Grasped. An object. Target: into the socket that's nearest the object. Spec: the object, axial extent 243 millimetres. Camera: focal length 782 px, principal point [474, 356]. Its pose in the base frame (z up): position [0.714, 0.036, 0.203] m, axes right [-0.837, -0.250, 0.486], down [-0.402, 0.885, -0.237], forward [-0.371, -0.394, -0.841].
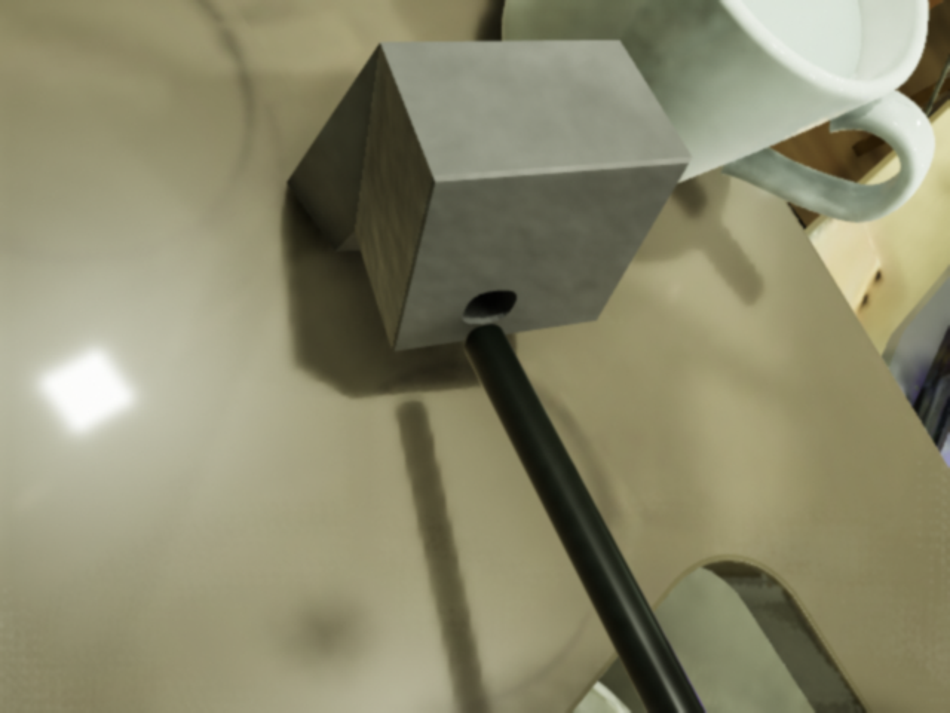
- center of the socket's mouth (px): [489, 307]
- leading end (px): [480, 333]
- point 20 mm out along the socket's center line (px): [525, 397]
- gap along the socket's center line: 2.7 mm
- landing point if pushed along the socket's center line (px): [475, 322]
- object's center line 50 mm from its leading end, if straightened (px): [576, 585]
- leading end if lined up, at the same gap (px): [494, 318]
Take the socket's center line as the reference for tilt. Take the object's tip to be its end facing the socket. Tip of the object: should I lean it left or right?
Right.
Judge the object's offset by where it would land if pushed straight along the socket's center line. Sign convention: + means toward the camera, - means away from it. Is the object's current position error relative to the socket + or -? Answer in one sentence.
The error is -.
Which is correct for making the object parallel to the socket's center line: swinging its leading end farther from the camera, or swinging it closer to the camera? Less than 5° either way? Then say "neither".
neither
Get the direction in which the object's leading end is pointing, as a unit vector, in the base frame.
[0.49, -0.78, -0.39]
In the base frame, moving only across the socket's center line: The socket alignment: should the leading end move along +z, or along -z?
+z
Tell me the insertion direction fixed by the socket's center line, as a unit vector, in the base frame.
[0.42, -0.84, -0.35]
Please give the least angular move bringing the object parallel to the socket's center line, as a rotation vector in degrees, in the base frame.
[-3, 1, -5]
